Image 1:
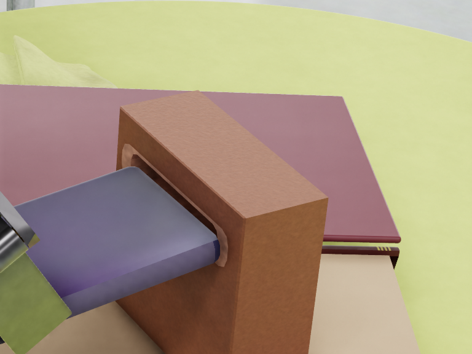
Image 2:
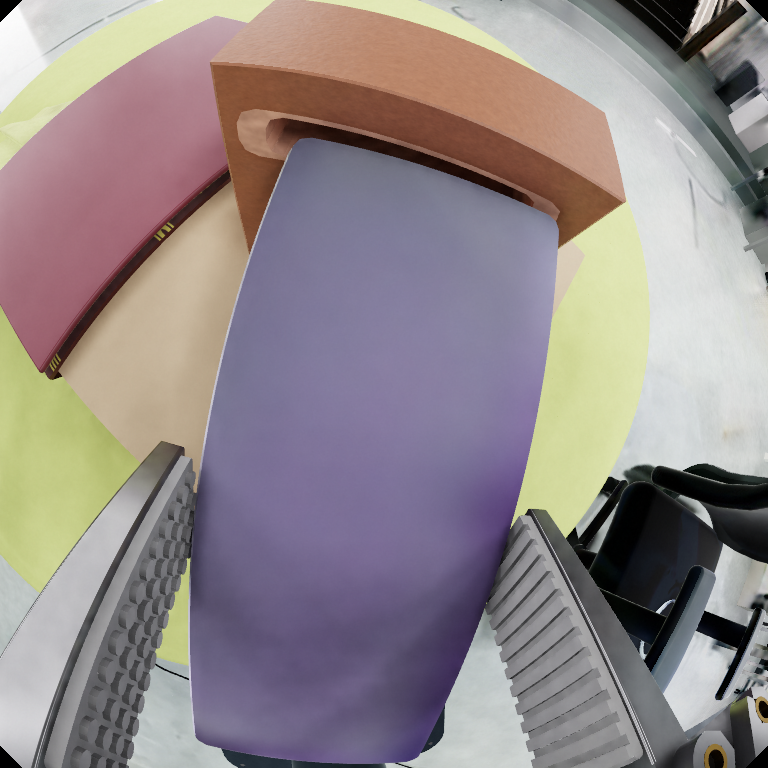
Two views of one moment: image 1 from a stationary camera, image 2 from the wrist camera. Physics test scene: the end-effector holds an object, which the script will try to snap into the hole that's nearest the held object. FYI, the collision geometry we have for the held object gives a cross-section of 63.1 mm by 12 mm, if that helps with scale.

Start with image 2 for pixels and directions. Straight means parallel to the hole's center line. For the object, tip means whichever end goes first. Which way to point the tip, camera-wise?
Away from the camera.
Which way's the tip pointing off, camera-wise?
Toward the camera.
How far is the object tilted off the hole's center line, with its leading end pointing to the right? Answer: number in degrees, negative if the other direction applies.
0
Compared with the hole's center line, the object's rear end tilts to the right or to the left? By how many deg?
0 degrees
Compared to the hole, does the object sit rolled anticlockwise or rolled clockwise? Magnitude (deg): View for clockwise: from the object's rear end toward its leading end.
Anticlockwise, 1 degree
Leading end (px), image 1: (179, 210)
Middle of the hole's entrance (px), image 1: (172, 203)
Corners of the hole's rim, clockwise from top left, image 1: (131, 149), (218, 229), (215, 259), (129, 178)
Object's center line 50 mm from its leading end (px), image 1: (60, 253)
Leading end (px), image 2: (433, 177)
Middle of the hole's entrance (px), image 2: (402, 167)
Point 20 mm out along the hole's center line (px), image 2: (384, 236)
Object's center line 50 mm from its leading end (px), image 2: (385, 400)
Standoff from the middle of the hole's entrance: 1.3 mm
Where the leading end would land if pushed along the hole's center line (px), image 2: (434, 173)
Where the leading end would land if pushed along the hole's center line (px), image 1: (182, 209)
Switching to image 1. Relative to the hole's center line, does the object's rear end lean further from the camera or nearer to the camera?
Further
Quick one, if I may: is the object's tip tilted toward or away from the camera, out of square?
Toward
